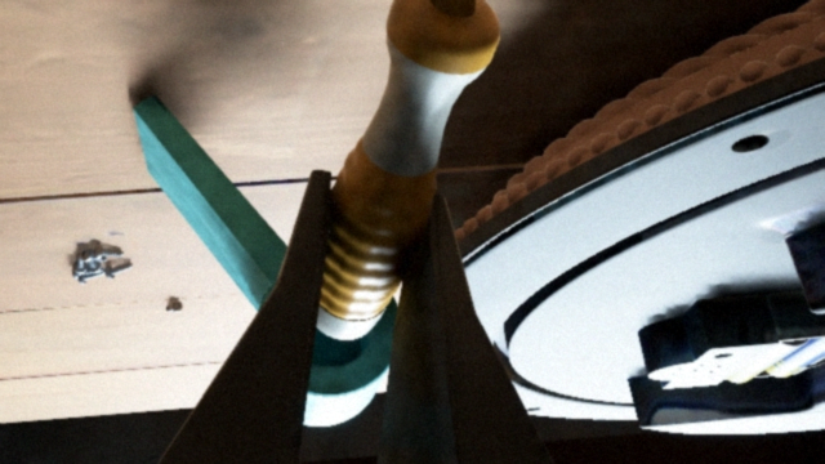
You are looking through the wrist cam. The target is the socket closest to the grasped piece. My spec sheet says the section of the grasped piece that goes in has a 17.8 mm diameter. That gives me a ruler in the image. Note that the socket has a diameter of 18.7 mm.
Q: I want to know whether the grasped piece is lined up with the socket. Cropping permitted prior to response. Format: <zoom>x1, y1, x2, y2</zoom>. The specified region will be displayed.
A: <zoom>100, 60, 480, 440</zoom>
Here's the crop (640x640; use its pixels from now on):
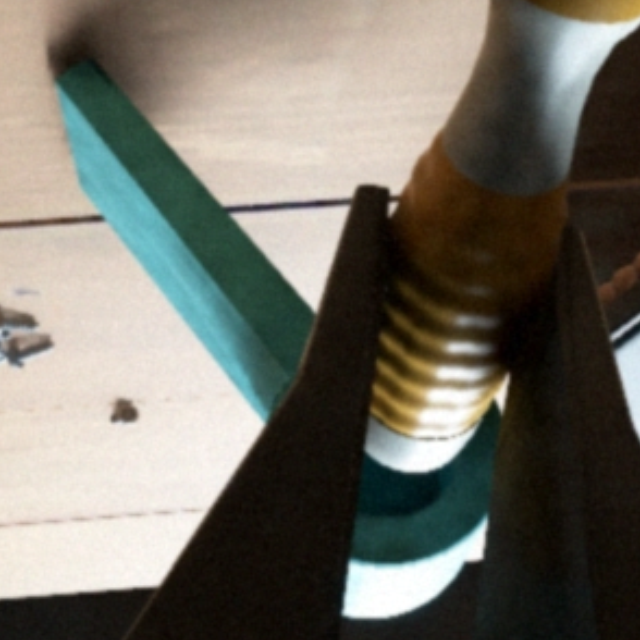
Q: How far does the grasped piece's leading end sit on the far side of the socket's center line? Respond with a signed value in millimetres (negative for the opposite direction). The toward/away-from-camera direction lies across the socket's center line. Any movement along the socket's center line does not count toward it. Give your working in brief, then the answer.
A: Leading end at (403, 434), socket at (387, 445)
Gap along the axis ≈ 9.6 mm
Pushed straight in, it lands at (397, 457)
Its miss has a component of 9.6 px to the near side
Scale that way ≈ 7.61 px/mm
Offset = 9.6 / 7.61 = 1.3 mm
=> -1.3
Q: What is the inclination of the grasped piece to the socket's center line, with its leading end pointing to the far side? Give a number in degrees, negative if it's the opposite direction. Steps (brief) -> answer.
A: Leading end at (403, 434)
50 mm back along its center line: (511, 134)
If it were straight, that would be at (451, 268)
The difference has a component of 159.5 px to the far side
At about 9.47 px/mm, that's 159.5 / 9.47 = 16.8 mm
Its tail end leans asin(16.8 / 50) = 20° that way, so its leading end points to the near side
=> -20
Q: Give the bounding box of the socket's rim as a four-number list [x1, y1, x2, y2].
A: [313, 376, 460, 516]
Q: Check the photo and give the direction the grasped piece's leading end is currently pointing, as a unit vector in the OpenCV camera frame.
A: [-0.27, 0.65, 0.71]
